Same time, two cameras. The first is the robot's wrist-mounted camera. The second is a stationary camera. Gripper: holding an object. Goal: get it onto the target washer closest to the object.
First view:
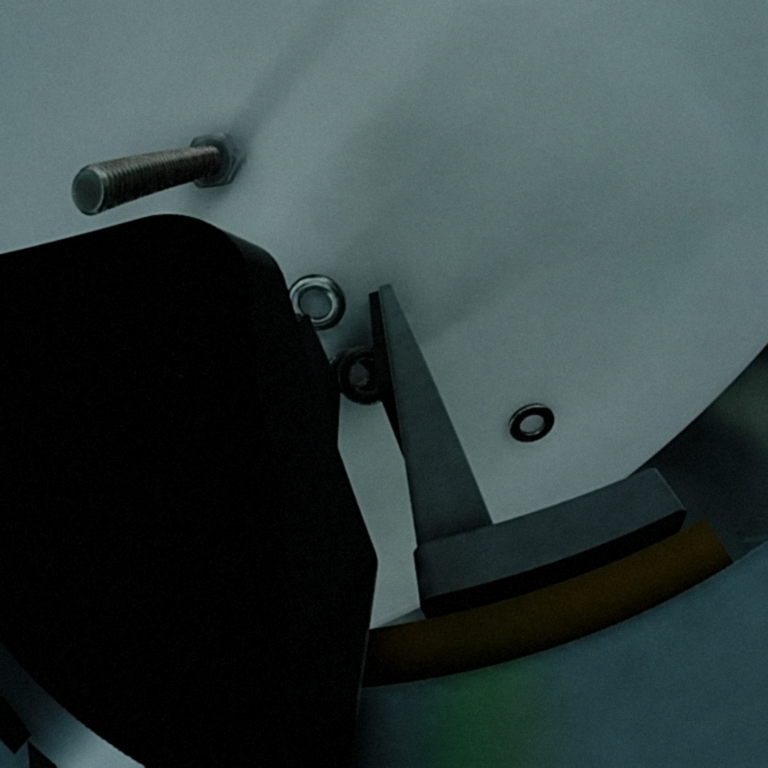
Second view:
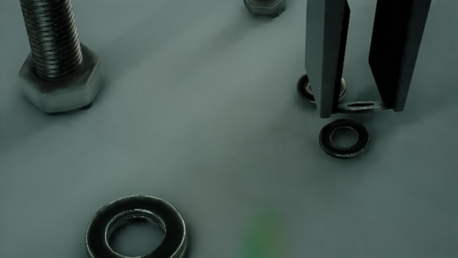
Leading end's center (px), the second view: (361, 109)
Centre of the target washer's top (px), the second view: (344, 136)
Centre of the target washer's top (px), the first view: (352, 374)
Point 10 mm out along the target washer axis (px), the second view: (344, 118)
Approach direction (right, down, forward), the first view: [0.02, -0.57, 0.82]
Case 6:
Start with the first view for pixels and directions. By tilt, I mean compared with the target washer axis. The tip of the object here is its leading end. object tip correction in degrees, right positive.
-11
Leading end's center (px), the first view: (367, 375)
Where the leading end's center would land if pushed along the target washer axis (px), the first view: (368, 360)
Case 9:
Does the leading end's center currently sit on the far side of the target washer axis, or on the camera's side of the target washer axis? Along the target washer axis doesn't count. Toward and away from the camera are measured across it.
Camera's side
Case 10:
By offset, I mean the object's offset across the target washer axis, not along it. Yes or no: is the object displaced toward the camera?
Yes
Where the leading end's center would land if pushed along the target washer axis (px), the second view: (360, 126)
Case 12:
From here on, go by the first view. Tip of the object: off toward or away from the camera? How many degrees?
Away, 37°
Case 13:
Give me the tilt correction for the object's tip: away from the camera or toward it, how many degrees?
Toward the camera, 37°
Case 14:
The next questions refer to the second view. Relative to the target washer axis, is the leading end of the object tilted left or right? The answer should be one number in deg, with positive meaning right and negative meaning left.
+5
